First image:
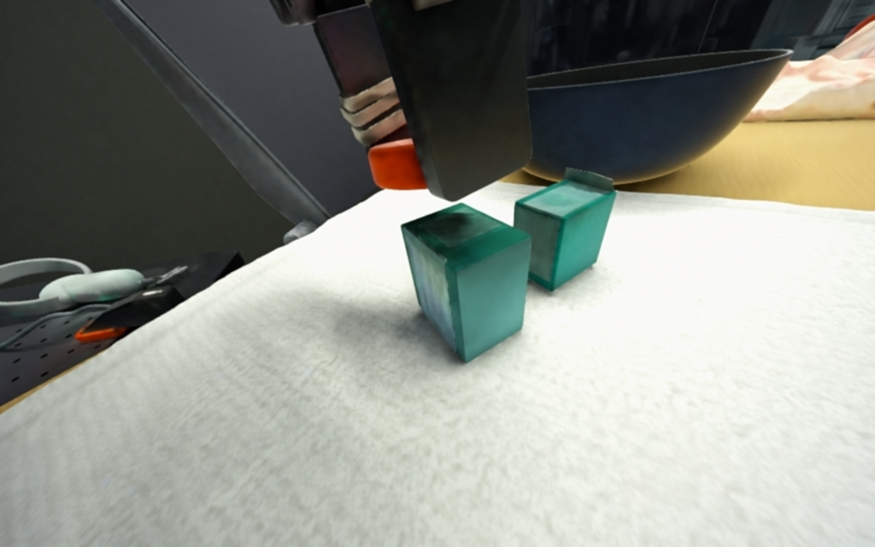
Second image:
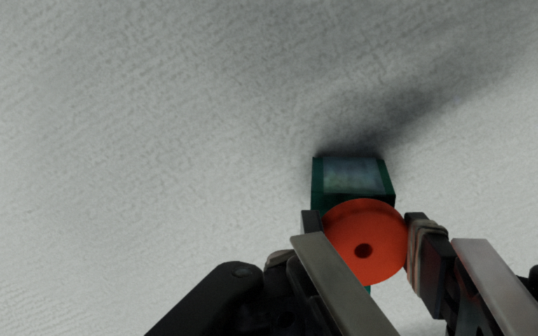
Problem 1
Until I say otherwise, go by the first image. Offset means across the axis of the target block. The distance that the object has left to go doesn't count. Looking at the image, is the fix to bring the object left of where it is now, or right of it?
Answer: The fix is to bring it right.
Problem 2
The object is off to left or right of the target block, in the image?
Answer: Left
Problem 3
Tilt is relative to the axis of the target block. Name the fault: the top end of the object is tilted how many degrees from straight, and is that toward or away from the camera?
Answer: 7.5 degrees away from the camera
